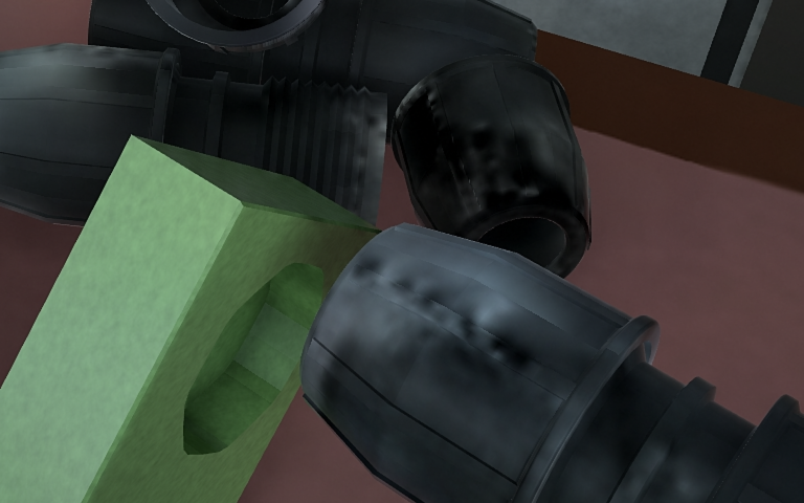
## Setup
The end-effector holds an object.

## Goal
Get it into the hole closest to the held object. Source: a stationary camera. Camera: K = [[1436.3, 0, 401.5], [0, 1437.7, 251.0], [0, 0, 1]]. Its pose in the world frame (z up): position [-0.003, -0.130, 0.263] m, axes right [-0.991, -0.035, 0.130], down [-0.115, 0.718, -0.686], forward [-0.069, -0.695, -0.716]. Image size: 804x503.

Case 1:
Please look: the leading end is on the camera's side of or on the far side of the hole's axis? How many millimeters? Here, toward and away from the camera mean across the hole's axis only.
camera's side, 19 mm

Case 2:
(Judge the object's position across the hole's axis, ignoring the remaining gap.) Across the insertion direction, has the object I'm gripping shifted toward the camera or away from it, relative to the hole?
It has shifted toward the camera.

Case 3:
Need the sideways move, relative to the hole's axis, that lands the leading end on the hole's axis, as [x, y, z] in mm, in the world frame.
[1.6, 2.5, -25.4]

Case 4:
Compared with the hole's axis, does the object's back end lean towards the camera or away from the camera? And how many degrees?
0°

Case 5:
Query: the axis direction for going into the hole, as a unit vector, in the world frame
[0.84, -0.54, 0.00]

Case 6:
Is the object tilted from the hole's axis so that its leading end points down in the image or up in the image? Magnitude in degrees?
down, 1°

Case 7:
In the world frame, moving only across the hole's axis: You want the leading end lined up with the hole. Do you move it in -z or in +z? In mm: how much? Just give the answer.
-z, 25 mm

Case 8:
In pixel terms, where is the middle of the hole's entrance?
(255, 359)

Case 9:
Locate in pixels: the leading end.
(356, 308)

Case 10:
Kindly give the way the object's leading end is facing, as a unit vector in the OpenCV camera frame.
[-0.82, -0.48, 0.32]

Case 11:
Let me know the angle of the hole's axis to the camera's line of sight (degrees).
69°

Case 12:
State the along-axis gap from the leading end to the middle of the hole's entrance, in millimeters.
18 mm

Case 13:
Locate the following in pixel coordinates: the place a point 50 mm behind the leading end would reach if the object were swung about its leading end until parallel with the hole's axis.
(607, 464)

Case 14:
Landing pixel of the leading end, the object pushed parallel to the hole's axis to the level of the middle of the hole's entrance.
(274, 258)
